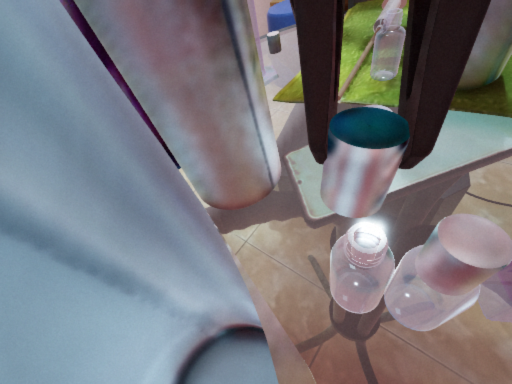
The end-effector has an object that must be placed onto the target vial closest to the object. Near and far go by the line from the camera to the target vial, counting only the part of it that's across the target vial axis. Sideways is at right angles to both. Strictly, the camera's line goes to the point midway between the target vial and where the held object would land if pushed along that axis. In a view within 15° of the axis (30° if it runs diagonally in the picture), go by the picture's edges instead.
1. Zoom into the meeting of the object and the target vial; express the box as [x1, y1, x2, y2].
[260, 80, 500, 320]
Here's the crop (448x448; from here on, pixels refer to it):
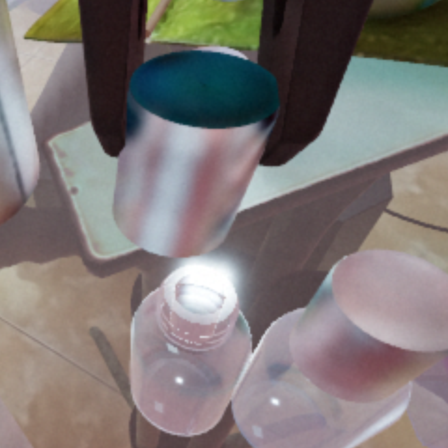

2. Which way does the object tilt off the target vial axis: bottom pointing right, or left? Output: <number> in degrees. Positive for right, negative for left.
-5.1

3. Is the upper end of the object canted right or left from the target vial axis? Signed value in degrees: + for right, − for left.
5.1

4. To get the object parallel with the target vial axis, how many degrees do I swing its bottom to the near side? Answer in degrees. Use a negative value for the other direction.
-5.1

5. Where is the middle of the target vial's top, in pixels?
[199, 293]

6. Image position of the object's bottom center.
[169, 213]

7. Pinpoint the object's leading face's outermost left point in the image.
[113, 201]

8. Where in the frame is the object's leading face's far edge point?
[177, 176]

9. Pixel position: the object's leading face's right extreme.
[230, 225]

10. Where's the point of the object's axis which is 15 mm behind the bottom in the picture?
[190, 132]

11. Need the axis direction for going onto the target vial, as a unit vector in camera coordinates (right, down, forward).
[0.22, 0.63, 0.74]

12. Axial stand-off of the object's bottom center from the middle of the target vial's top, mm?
22 mm

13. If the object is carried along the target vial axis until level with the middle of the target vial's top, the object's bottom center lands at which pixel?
[161, 287]

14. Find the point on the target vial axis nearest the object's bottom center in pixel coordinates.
[217, 217]
